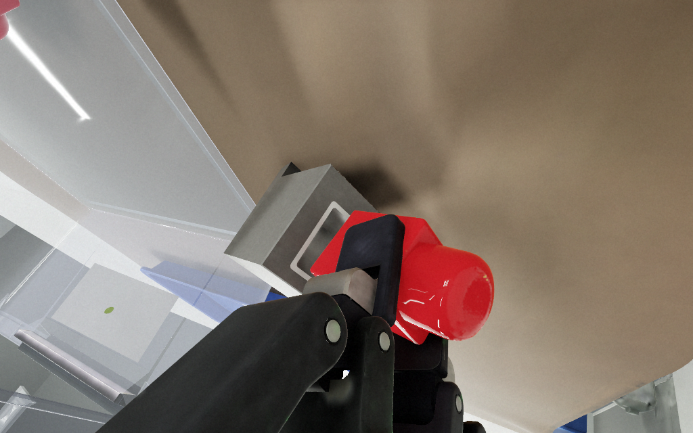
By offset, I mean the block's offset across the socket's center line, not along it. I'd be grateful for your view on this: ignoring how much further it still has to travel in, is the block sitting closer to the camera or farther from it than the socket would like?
closer

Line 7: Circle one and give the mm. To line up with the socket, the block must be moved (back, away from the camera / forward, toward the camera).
Back, away from the camera, 3.7 mm

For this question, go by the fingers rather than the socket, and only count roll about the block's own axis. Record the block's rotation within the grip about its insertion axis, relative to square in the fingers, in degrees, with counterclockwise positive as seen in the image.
-2°

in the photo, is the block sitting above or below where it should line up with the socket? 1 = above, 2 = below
2

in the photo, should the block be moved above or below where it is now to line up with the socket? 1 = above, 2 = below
1

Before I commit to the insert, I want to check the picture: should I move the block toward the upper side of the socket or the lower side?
Move it toward the upper side in the picture.

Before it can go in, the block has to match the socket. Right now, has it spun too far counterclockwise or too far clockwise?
clockwise

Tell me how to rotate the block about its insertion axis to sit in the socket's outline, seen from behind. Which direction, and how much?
Counterclockwise, 4 degrees

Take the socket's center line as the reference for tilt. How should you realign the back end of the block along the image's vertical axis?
Tilt it up

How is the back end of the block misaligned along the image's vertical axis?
Tilted down

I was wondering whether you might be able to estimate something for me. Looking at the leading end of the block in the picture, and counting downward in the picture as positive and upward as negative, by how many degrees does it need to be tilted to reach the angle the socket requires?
+5°

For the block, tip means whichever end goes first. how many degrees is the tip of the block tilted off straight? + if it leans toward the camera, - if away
+4°

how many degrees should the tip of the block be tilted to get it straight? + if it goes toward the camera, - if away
-4°

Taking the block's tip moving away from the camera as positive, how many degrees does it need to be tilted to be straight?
4°
